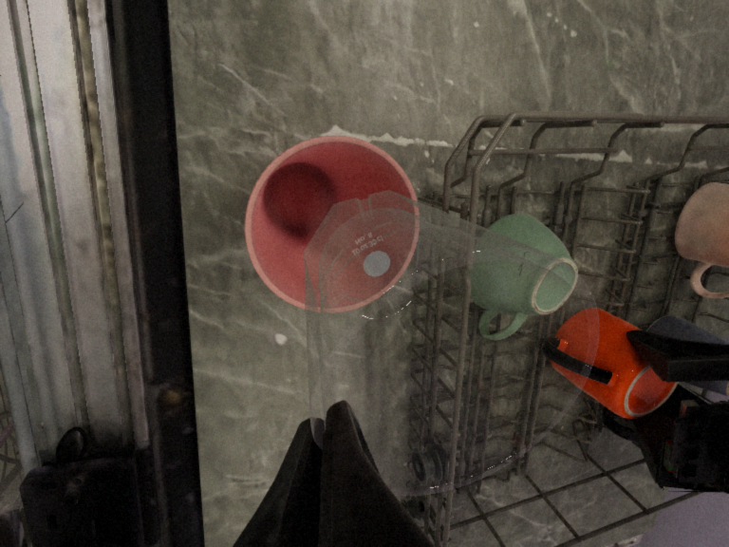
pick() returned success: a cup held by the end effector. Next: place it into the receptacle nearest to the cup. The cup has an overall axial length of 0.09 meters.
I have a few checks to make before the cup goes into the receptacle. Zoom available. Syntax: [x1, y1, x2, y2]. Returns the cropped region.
[160, 60, 550, 450]
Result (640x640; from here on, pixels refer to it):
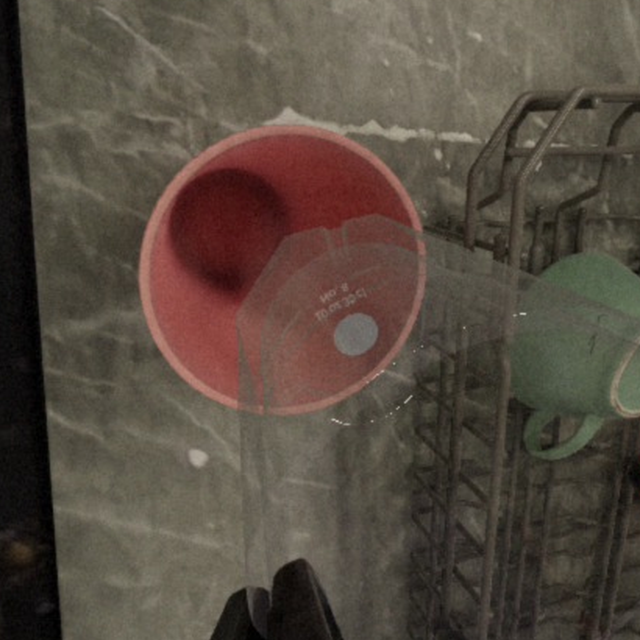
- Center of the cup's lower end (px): (349, 325)
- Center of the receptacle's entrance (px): (292, 280)
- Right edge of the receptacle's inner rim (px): (419, 272)
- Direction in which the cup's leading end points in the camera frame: [-0.26, -0.43, 0.86]
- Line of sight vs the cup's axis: 29 deg
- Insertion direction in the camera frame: [-0.31, -0.30, 0.90]
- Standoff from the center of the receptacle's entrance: 15.3 mm
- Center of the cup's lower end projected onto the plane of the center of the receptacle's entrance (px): (333, 312)
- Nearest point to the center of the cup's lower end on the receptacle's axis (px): (306, 291)
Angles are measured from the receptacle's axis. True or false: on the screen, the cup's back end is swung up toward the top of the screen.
False
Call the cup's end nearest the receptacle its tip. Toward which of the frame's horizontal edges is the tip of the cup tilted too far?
Toward the top edge
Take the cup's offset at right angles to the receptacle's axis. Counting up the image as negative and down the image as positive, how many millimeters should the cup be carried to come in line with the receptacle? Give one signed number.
-11.0 mm
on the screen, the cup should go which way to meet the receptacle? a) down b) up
b
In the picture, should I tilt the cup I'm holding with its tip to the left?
Yes
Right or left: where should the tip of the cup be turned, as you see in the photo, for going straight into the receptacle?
left
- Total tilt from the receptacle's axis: 8 deg
